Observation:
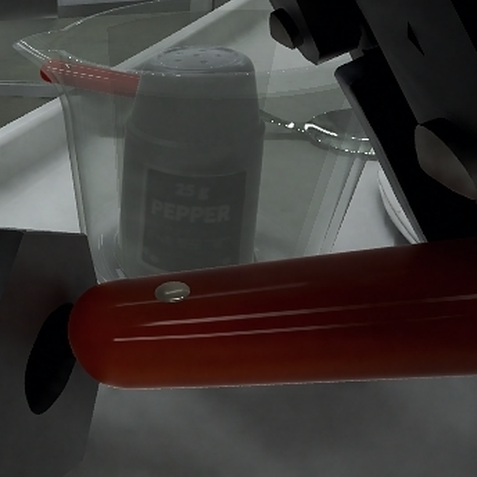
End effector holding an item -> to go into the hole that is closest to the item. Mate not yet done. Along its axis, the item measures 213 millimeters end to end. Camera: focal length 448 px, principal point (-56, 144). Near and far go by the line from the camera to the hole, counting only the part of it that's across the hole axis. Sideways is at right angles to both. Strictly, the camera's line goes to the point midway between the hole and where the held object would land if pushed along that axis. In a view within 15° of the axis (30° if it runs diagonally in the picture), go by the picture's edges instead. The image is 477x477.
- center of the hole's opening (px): (55, 354)
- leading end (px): (70, 334)
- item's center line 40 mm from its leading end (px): (403, 308)
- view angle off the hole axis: 63°
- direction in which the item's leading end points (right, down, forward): [-0.84, 0.27, 0.46]
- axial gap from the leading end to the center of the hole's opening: 1.2 mm
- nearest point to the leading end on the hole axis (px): (62, 356)
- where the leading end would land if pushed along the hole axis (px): (63, 332)
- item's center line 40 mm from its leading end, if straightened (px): (447, 425)

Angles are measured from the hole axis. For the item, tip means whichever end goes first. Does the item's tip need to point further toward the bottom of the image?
No

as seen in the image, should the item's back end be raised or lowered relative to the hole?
it should be lowered.

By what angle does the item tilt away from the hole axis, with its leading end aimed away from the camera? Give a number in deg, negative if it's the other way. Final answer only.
-6

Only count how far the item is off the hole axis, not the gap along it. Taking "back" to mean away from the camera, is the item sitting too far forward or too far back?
too far back

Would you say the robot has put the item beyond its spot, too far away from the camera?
Yes
